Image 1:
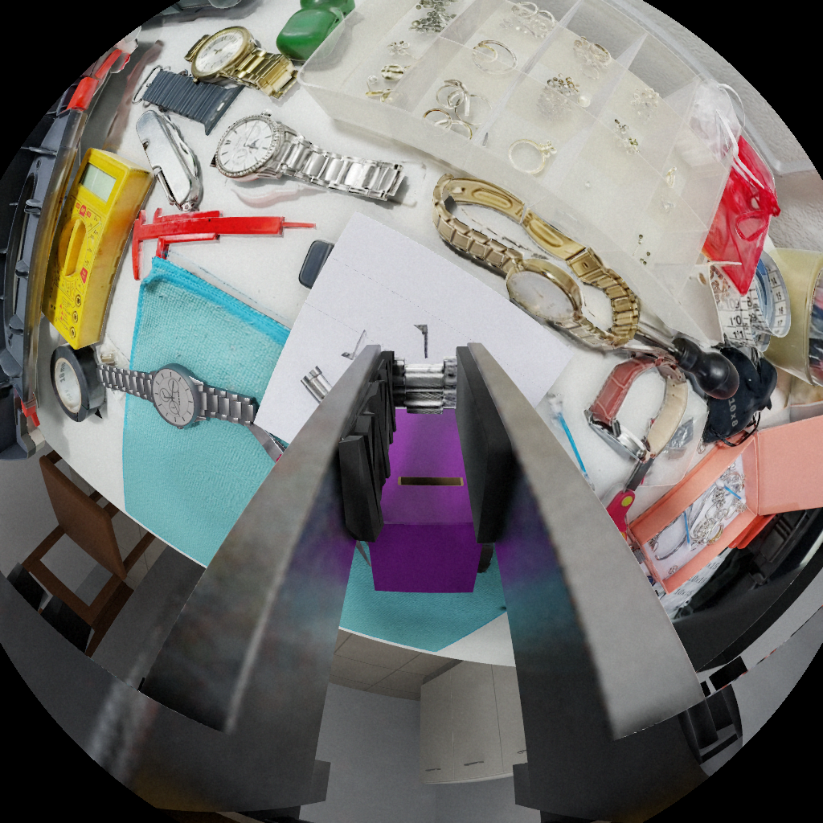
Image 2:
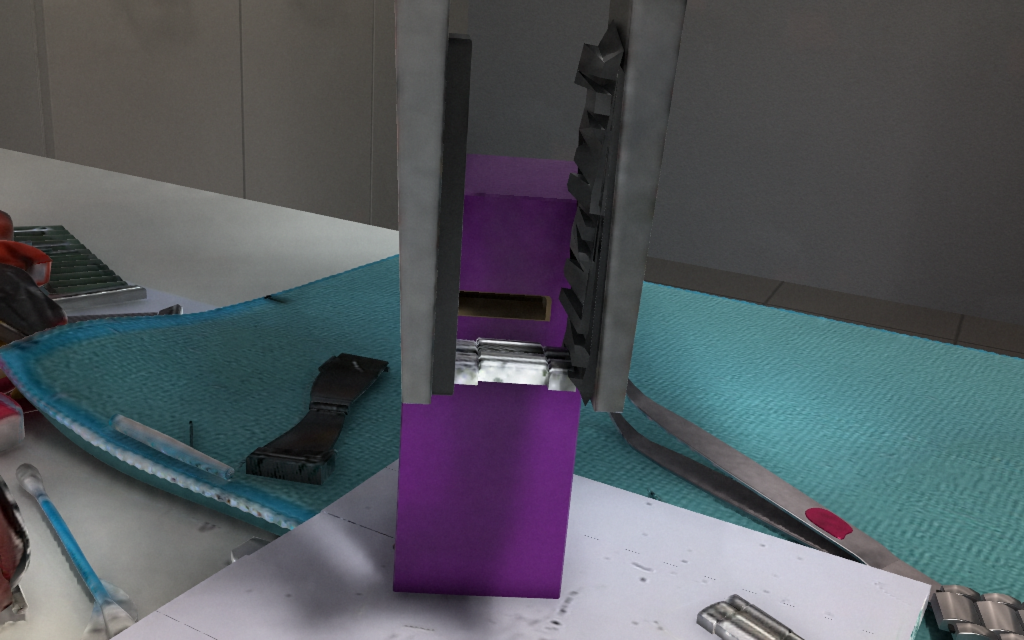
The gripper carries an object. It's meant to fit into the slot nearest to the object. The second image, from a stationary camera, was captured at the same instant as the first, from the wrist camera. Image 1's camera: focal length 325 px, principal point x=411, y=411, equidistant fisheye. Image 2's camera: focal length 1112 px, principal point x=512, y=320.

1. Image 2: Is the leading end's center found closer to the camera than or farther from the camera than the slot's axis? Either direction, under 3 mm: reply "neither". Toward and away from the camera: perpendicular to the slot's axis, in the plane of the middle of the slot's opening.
neither

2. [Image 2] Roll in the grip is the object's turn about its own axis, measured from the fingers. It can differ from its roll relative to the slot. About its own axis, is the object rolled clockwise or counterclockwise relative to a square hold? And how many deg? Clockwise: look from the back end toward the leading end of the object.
Clockwise, 1°

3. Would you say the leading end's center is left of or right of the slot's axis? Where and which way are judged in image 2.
Right

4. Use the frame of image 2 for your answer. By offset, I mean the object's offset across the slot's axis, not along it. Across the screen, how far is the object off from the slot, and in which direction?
2.2 mm to the right

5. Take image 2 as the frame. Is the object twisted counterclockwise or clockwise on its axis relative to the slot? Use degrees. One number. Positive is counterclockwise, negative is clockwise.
-1

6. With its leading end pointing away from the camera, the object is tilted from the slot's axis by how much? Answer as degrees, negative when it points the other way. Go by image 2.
6

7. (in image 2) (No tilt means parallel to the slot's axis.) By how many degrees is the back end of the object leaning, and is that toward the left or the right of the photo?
2°, toward the right.

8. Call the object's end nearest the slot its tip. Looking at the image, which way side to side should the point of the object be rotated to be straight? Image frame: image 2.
Right
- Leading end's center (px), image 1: x=424, y=412
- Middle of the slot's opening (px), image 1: x=430, y=481
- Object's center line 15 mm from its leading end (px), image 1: x=424, y=360
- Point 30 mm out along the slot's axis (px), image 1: x=432, y=389
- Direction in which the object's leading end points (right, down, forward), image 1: [0.03, 0.88, 0.48]
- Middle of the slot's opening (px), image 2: x=492, y=305
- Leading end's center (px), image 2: x=507, y=346
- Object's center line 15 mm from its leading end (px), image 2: x=513, y=376
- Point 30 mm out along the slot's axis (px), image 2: x=494, y=372
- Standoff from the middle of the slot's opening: 24.0 mm
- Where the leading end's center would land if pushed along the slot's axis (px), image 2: x=504, y=295
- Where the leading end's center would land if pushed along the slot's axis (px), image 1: x=424, y=484
